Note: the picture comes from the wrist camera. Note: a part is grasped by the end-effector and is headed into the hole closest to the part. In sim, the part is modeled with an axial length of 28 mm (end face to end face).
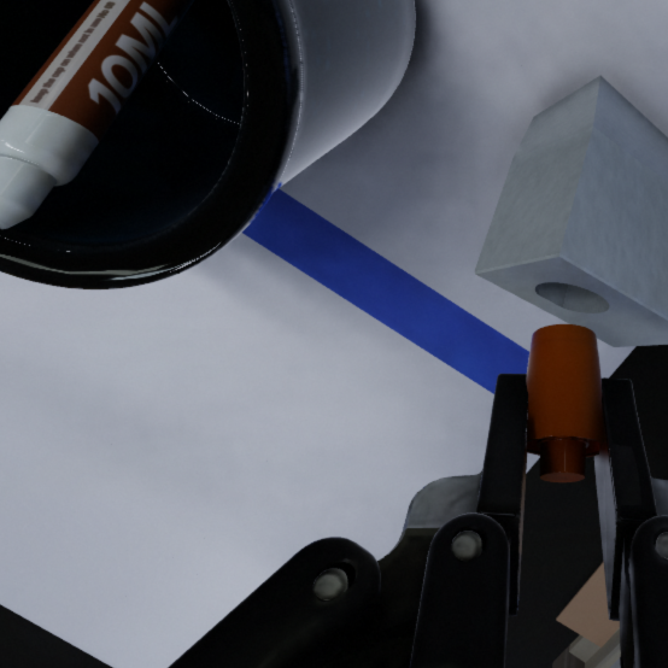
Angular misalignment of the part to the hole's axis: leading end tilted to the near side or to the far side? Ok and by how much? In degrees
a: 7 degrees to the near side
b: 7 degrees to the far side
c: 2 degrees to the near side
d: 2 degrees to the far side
b
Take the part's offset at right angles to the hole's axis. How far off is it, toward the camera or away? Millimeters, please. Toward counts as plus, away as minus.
+3.0 mm
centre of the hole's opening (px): (571, 298)
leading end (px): (564, 336)
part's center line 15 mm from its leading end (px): (563, 406)
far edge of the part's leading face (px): (562, 348)
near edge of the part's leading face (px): (566, 323)
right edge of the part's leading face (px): (596, 337)
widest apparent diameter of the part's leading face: 66 px
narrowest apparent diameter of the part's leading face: 25 px
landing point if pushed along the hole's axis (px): (574, 294)
